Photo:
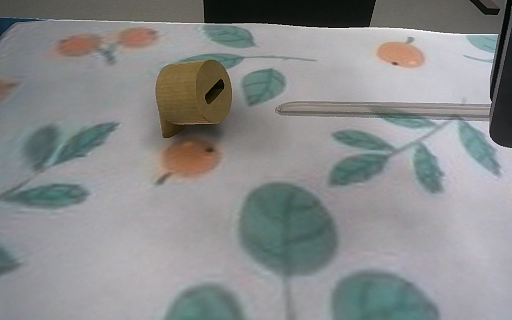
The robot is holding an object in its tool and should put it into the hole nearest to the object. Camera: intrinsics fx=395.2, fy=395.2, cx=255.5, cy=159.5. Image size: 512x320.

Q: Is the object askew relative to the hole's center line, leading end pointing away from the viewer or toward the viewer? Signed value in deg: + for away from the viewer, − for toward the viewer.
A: -2.4

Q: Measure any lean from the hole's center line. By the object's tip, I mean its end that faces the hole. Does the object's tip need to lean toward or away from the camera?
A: It needs to lean away from the camera.

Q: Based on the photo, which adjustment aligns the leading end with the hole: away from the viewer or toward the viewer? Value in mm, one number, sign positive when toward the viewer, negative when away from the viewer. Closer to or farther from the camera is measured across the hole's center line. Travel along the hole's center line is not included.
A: -5.3

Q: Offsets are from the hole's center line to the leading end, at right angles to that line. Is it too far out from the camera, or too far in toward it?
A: Too far in toward the camera, 5.3 mm.

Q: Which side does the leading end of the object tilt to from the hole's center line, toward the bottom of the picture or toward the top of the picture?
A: Up

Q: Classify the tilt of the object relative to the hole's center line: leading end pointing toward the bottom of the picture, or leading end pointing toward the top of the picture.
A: Up

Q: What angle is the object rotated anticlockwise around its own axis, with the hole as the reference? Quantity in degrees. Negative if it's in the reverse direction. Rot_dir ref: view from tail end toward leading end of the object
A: -14.2

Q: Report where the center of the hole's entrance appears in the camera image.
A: [215, 91]

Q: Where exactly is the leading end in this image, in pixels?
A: [276, 108]

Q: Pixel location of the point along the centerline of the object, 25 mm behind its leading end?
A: [358, 111]

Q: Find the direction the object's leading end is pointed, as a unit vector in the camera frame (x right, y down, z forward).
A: [-0.89, -0.09, 0.44]

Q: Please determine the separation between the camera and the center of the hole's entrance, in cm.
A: 14.2 cm

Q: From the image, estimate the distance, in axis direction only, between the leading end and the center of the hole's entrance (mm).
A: 26.5

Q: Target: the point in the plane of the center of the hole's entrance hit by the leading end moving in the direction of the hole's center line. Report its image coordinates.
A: [207, 110]

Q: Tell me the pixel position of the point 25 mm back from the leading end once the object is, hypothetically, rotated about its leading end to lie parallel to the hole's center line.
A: [357, 104]
